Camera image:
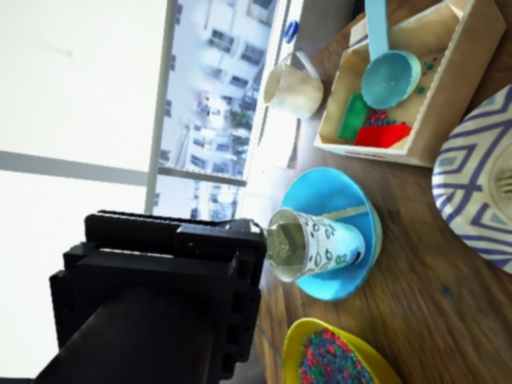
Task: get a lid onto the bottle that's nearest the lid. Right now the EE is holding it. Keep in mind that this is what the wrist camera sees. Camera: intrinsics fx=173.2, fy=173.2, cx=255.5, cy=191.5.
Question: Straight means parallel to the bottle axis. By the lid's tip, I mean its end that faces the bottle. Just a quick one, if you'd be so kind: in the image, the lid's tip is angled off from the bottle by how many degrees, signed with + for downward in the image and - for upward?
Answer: -9.2°
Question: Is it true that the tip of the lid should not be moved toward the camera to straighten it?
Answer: No
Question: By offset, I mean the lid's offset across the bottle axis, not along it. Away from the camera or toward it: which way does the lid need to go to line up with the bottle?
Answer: away
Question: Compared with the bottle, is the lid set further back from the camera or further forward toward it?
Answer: Further forward
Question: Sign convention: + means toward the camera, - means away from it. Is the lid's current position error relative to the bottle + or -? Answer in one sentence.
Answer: The error is +.
